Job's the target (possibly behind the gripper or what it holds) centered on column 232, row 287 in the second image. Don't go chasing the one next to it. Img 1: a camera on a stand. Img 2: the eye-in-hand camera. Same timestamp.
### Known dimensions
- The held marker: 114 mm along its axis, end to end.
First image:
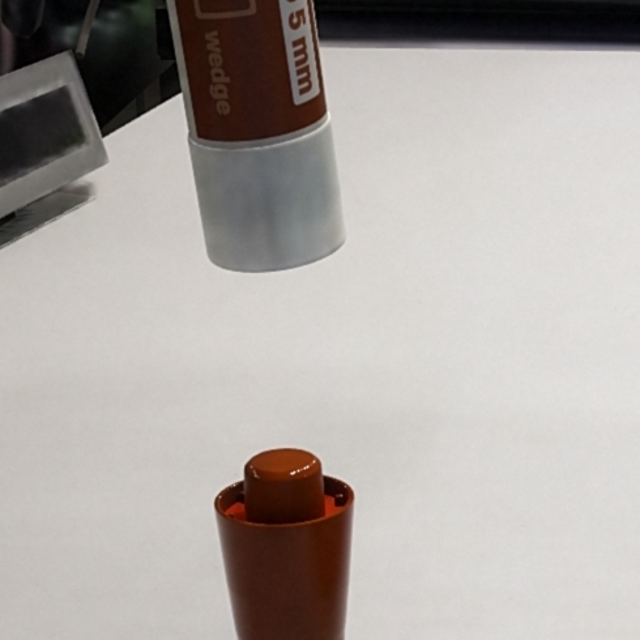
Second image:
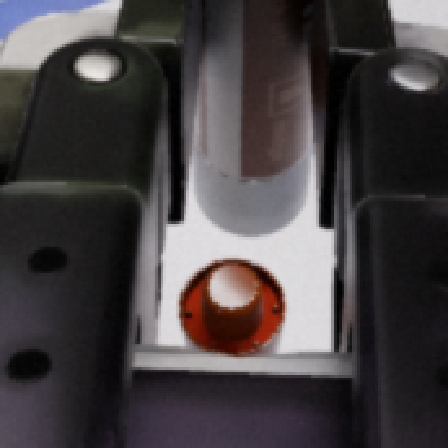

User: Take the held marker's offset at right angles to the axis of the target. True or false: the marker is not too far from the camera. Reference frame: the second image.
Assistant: True

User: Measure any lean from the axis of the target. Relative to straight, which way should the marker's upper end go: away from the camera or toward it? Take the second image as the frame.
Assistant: Its upper end should go away from the camera.

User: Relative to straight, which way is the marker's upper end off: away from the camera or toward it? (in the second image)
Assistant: Its upper end is off toward the camera.

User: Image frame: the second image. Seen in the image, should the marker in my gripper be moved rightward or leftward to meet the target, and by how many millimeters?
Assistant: Leftward, 3.1 mm

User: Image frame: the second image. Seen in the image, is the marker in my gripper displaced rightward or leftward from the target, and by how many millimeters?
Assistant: Rightward, 3.1 mm
